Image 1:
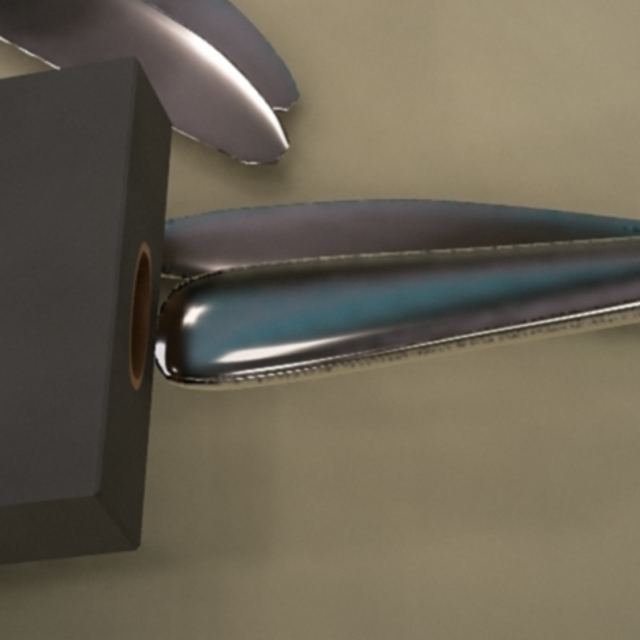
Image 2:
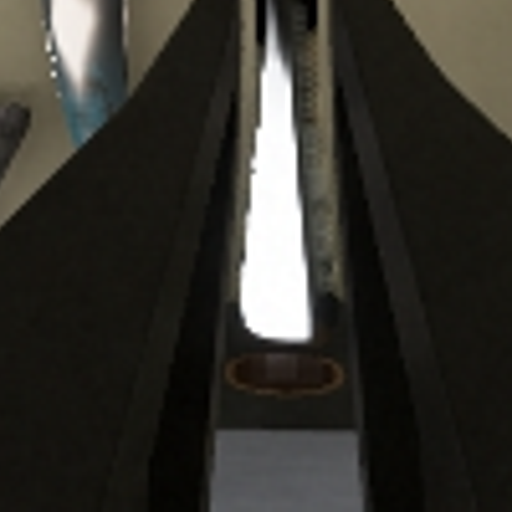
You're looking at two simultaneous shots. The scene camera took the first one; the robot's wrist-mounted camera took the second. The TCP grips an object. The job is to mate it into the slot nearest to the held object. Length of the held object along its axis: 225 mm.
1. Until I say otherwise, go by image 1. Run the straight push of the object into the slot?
Not yet. Move the object 3 mm up in the image and 3 mm toward the camera. Then guide it straight in.
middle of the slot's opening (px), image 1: x=140, y=314
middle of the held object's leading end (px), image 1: x=158, y=335
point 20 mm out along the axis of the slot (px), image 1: x=289, y=294
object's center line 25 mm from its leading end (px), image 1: x=343, y=313
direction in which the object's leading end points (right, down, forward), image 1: [-0.96, 0.12, 0.25]
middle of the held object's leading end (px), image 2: x=287, y=343
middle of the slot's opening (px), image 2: x=284, y=373
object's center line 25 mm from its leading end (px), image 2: x=287, y=280
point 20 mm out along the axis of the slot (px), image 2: x=282, y=326
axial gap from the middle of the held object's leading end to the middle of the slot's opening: 1 mm
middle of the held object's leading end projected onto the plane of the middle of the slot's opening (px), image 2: x=287, y=345
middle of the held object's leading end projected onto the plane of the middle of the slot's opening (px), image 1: x=151, y=336
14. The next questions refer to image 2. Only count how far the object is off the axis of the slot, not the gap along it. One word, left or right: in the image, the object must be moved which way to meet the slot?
left
